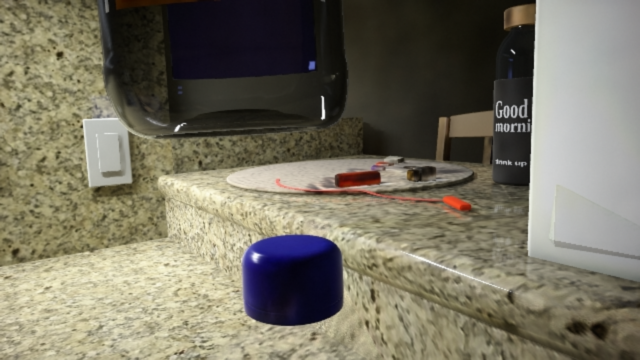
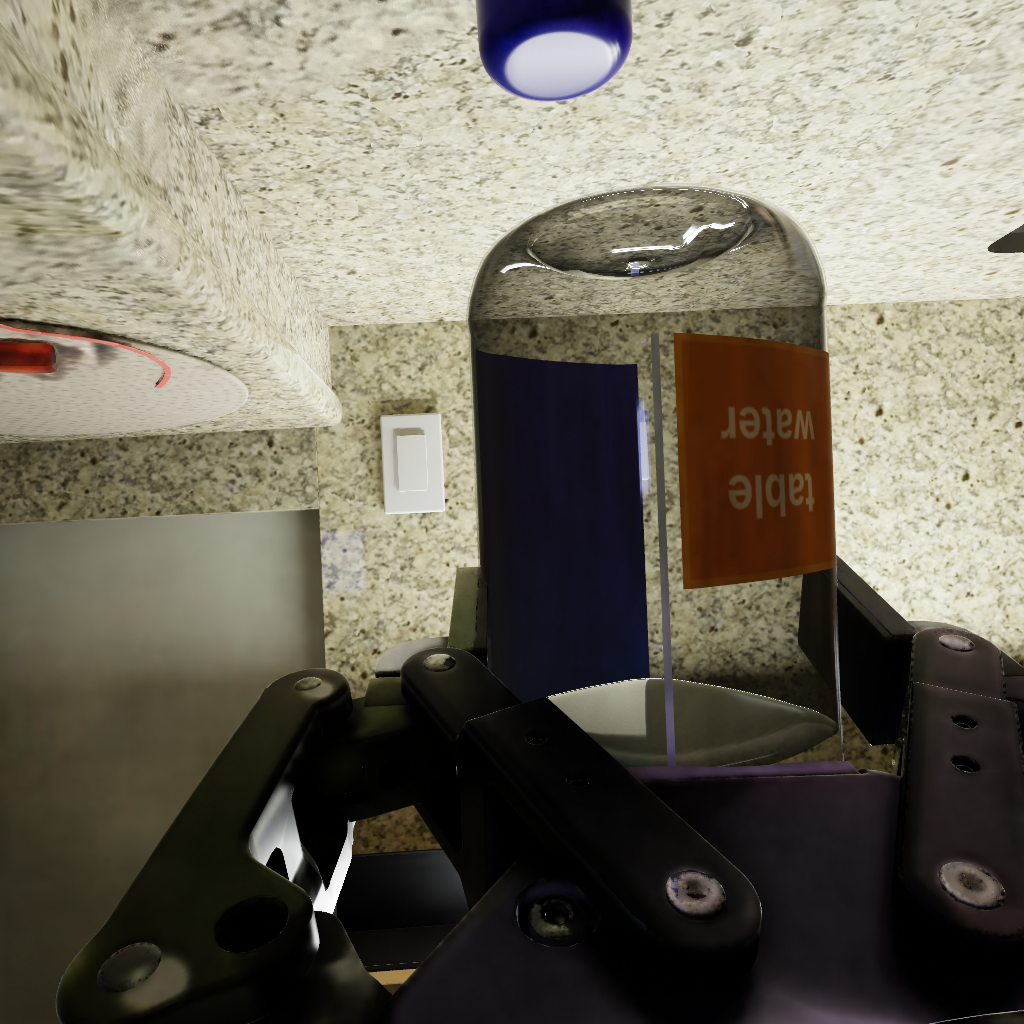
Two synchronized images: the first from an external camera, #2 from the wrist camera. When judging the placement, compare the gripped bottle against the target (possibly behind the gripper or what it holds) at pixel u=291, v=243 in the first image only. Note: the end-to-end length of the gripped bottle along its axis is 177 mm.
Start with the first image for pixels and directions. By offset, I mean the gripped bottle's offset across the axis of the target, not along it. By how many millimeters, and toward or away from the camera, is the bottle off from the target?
5.7 mm toward the camera.
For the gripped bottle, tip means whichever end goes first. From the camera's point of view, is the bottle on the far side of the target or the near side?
The near side
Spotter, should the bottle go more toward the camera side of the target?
No
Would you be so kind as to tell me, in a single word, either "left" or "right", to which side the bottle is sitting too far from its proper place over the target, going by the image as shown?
left
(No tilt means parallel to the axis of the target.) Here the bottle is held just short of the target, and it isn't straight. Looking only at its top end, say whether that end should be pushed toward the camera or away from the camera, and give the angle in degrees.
Toward the camera, 4°
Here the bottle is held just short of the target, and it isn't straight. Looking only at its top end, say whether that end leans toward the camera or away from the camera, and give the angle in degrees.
Away from the camera, 4°
